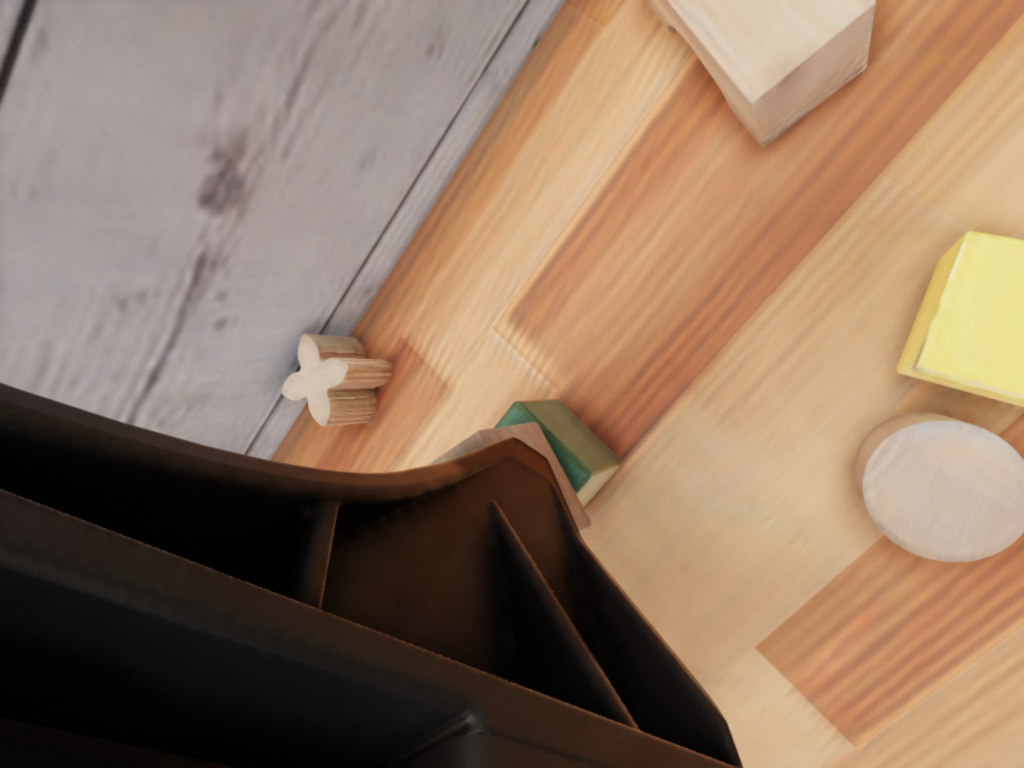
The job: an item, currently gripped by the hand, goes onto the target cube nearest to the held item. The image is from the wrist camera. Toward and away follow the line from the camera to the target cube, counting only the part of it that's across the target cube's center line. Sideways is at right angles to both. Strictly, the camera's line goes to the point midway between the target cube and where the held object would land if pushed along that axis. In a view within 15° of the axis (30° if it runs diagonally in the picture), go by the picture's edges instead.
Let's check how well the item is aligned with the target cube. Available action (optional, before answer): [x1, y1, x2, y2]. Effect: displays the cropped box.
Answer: [370, 310, 690, 630]
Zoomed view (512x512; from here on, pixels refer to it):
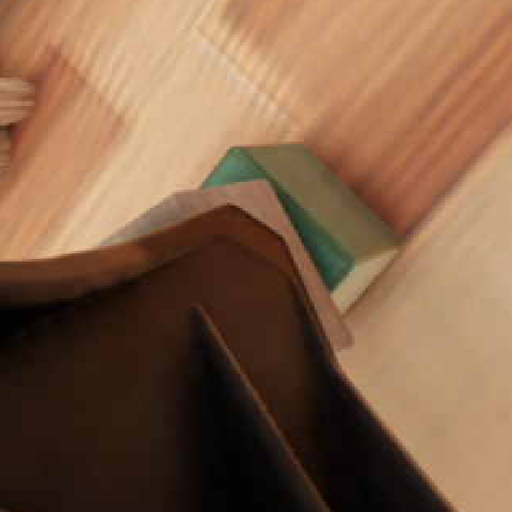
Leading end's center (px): [240, 300]
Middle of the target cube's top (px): [241, 261]
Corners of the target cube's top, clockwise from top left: [231, 141], [356, 264], [251, 383], [139, 259]
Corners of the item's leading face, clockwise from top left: [137, 262], [267, 177], [357, 343], [214, 418]
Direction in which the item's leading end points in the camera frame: [0.48, -0.01, 0.88]
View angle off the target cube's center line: 28°
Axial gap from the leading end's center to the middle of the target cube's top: 5.6 mm
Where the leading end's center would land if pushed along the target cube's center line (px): [255, 294]

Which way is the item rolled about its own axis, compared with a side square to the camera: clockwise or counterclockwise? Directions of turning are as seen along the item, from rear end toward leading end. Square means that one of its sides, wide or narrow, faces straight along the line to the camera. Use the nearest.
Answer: Counterclockwise

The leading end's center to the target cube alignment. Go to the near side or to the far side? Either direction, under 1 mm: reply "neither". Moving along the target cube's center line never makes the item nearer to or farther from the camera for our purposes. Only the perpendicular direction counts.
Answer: neither

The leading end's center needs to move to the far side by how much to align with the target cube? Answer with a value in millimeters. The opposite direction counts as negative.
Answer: 0.5

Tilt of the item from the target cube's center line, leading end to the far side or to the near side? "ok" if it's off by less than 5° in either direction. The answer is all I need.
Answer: ok

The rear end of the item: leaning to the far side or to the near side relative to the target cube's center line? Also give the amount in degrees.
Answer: Far side, 1°

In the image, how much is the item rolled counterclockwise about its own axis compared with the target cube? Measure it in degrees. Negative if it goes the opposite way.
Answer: -17

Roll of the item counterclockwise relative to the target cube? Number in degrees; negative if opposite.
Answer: -17

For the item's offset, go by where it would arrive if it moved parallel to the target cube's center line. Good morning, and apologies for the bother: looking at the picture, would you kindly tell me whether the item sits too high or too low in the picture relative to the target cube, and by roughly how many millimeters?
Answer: Too low, by 5.9 mm

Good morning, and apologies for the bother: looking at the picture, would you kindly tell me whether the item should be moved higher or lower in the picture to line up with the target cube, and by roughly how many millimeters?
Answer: Higher, by 5.9 mm
